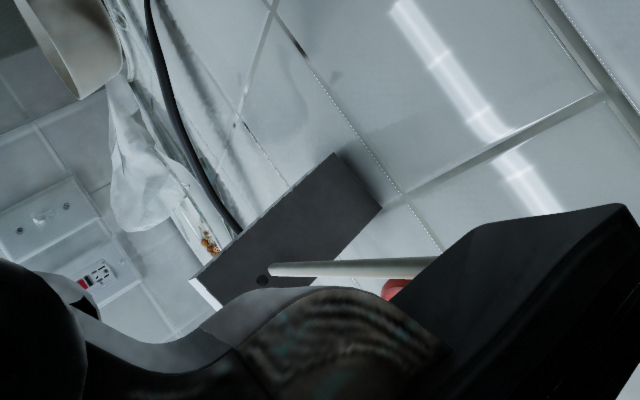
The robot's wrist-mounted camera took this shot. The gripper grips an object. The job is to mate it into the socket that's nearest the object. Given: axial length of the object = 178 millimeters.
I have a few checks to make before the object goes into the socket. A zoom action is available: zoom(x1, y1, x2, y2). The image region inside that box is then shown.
zoom(230, 220, 330, 320)
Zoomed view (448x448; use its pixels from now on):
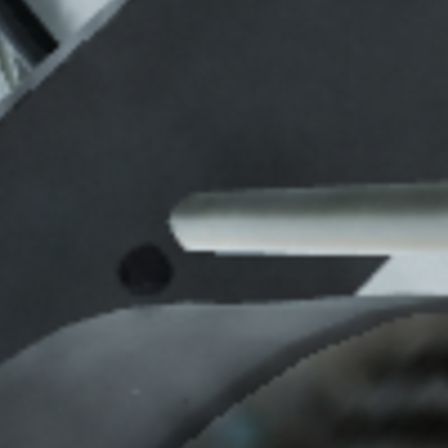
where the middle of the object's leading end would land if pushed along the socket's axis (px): [113, 239]
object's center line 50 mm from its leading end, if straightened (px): [406, 177]
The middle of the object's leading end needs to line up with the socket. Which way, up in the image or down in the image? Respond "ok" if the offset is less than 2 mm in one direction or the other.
down
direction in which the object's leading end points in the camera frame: [-0.36, 0.14, 0.92]
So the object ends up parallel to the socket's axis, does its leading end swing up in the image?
no
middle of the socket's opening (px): [145, 271]
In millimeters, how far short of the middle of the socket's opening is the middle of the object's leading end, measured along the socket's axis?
Hard to tell from nearly end-on: probably 17 to 38 mm. A side view would help.
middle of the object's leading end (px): [197, 221]
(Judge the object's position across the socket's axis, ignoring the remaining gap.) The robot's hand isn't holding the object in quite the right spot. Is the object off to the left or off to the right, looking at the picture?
It's off to the left.
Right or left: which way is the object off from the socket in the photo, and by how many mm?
Left, 3.3 mm
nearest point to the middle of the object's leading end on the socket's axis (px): [234, 259]
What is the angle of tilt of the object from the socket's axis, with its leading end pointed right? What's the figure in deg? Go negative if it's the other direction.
-1
